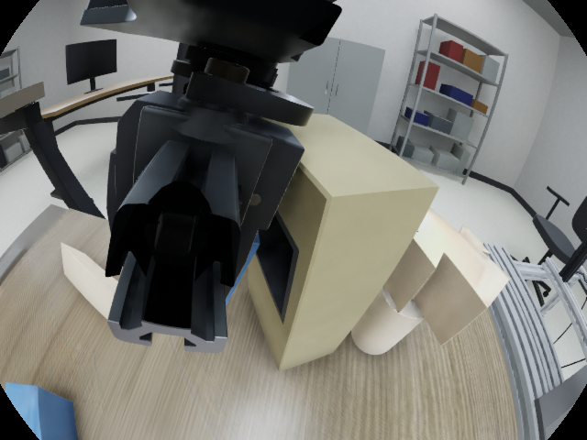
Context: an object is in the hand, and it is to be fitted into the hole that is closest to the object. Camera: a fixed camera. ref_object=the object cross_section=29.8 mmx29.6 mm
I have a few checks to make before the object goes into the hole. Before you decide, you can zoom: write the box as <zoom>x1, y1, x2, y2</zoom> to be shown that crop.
<zoom>130, 100, 380, 350</zoom>
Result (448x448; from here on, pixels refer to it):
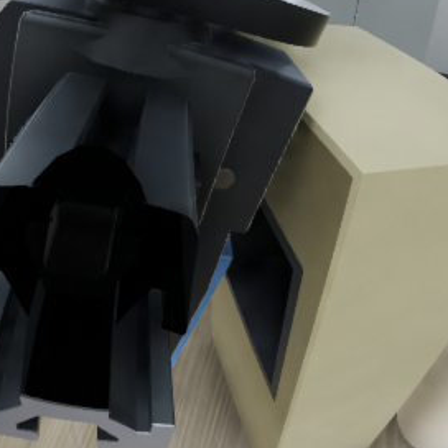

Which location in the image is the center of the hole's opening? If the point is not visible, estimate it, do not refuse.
(248, 267)

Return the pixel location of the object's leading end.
(193, 261)

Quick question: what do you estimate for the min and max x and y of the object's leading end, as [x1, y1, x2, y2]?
[169, 159, 235, 370]

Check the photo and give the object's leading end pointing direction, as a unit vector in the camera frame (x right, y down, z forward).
[0.85, 0.27, 0.45]

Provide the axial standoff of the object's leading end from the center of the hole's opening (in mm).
10

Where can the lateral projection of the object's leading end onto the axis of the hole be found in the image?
(198, 276)

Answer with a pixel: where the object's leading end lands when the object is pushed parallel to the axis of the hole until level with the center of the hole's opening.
(243, 253)

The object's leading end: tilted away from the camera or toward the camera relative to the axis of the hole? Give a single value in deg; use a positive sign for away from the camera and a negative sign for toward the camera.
10

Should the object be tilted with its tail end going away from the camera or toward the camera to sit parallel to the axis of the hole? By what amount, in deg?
10° away

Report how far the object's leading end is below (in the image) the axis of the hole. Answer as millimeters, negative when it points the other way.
-3

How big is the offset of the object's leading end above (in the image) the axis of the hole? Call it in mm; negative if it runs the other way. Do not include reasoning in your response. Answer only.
3

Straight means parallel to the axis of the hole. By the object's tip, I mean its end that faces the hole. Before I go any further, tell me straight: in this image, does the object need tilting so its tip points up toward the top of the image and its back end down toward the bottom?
Yes

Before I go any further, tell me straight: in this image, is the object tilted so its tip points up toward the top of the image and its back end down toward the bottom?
No

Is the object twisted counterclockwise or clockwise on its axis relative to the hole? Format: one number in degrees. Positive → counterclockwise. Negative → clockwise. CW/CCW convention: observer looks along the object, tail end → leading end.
2
